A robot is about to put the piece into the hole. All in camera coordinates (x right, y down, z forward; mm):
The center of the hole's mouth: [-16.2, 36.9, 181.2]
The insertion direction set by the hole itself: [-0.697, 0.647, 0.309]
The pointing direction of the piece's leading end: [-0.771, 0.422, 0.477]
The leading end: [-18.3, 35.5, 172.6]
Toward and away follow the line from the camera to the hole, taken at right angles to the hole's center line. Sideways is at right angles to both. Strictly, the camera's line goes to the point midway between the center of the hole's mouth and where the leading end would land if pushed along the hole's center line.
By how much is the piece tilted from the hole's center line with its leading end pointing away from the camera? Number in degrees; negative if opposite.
10.0

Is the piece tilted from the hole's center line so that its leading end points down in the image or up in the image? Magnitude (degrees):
Up, 13.5°

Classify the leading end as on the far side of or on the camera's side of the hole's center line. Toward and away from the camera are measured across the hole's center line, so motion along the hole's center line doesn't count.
Camera's side
